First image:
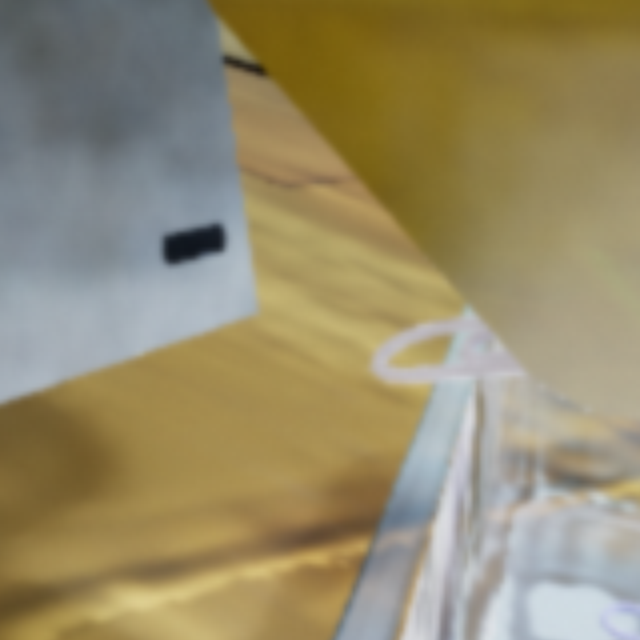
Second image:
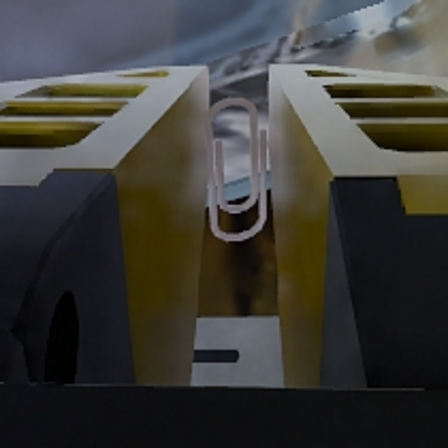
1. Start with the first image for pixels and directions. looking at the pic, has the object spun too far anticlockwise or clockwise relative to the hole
anticlockwise
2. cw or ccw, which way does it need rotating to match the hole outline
cw
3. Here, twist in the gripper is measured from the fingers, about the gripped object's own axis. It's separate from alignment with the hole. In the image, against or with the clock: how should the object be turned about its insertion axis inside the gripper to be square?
with the clock
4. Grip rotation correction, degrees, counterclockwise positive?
-14°
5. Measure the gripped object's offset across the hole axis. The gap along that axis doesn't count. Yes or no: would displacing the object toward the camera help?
No
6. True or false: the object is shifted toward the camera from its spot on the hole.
True
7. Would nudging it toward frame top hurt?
No
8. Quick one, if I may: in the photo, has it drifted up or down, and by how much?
Down, 9.4 mm
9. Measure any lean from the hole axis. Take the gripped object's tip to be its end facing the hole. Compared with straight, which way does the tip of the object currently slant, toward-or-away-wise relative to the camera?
Away from the camera
